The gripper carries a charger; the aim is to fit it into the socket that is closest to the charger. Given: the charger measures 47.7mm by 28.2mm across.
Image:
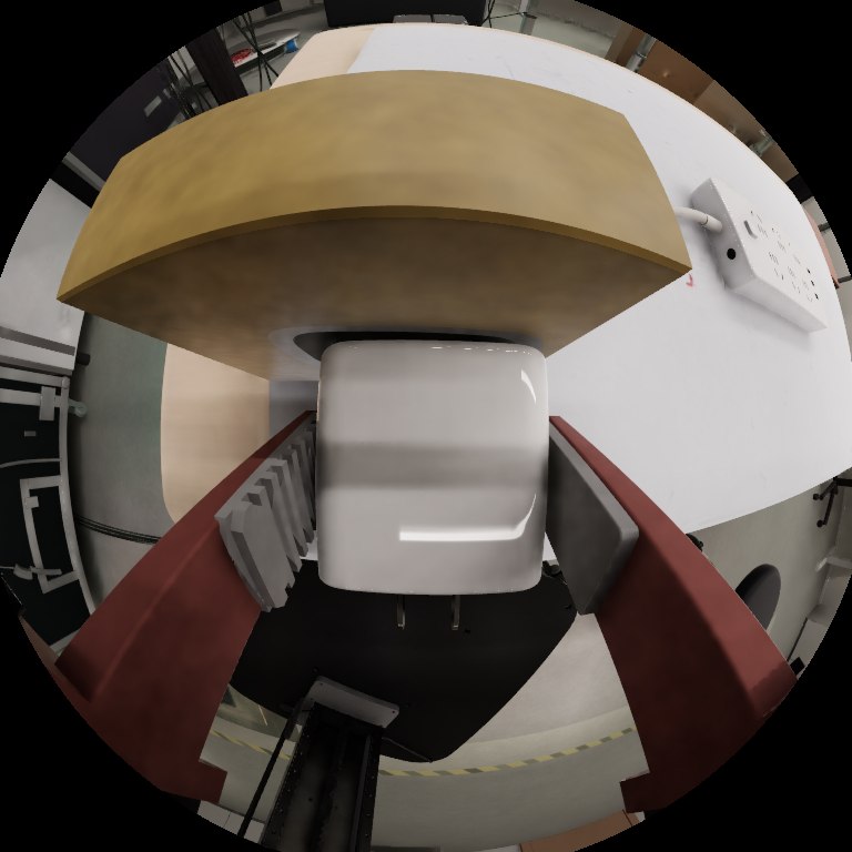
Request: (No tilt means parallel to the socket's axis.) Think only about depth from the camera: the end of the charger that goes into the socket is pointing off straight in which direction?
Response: Away from the camera
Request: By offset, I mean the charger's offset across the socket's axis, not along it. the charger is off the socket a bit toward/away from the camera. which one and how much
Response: toward, 5.6 mm
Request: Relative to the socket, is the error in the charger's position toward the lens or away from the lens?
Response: Toward the lens
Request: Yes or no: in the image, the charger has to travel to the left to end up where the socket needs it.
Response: Yes
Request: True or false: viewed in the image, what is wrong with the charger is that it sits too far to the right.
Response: True
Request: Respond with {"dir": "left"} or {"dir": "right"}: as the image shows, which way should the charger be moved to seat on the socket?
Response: {"dir": "left"}
